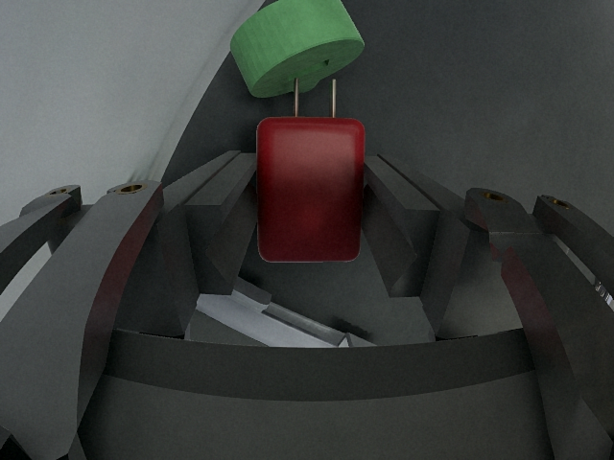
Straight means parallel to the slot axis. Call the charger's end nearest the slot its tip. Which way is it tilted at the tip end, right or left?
right
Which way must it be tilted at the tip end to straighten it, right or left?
left
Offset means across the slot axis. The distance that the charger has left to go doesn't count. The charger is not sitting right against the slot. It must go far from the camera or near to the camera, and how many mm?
Far from the camera, by 2.3 mm.
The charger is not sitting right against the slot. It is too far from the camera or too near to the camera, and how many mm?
Too near to the camera, by 2.3 mm.
